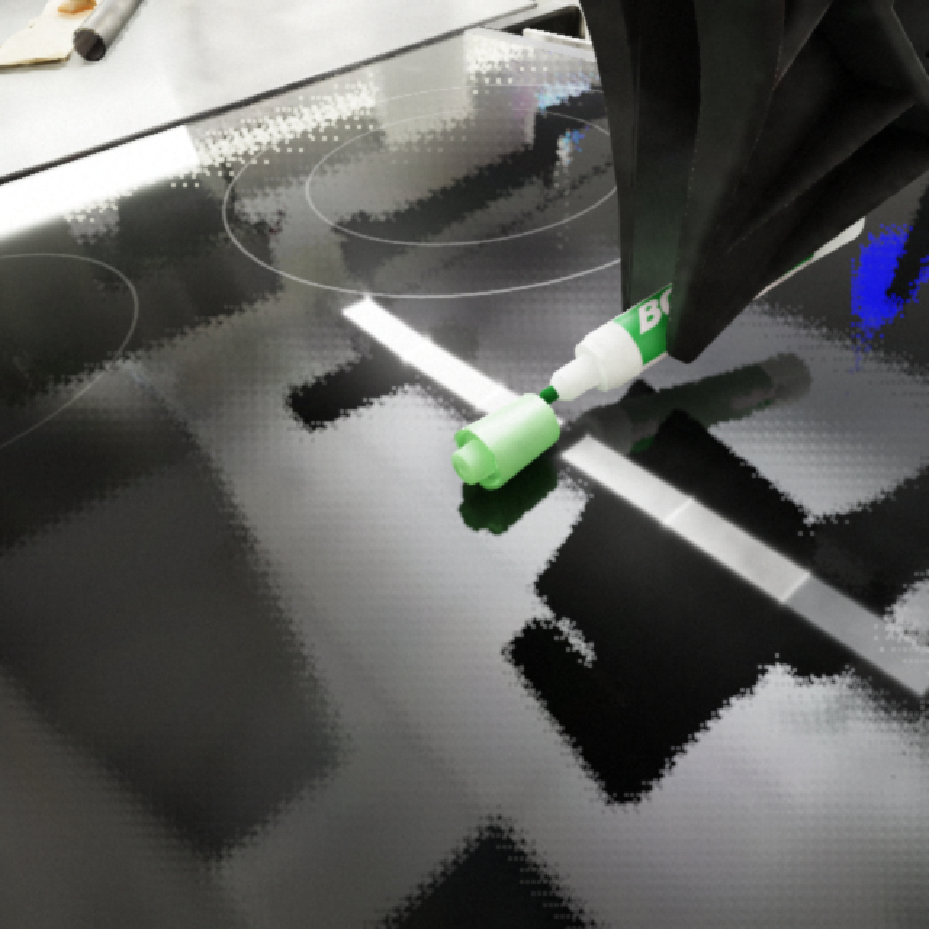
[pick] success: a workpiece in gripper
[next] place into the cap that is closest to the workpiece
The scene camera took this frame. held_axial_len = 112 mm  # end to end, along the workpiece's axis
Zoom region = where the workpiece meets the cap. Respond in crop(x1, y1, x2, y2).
crop(450, 320, 640, 510)
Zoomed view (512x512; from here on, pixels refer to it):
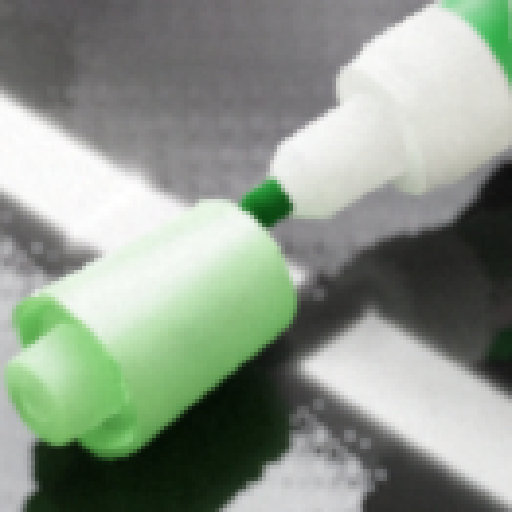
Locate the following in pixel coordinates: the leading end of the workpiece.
(234, 225)
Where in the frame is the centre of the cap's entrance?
(241, 266)
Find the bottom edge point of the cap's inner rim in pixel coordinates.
(279, 325)
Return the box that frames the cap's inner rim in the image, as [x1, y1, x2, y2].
[194, 205, 290, 327]
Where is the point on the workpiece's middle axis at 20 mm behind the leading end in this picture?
(388, 127)
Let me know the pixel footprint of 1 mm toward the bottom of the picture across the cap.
9.8
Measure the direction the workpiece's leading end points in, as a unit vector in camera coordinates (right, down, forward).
[-0.83, 0.53, -0.15]
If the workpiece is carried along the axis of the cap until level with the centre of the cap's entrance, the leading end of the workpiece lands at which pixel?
(207, 242)
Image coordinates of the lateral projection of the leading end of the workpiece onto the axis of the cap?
(268, 248)
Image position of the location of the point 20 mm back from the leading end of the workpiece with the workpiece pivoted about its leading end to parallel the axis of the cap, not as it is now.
(366, 139)
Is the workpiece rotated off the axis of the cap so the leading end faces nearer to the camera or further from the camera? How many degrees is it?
16 degrees further
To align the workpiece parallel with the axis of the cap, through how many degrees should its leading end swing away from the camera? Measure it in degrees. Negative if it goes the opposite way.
-16
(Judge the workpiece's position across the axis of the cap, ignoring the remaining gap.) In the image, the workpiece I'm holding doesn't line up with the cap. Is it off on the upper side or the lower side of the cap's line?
upper
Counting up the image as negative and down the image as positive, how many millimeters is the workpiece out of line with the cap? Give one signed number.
-4.0 mm
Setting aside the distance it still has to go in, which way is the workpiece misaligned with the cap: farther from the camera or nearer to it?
Farther
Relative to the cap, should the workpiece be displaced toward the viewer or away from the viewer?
Toward the viewer
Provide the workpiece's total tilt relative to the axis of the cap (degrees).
16
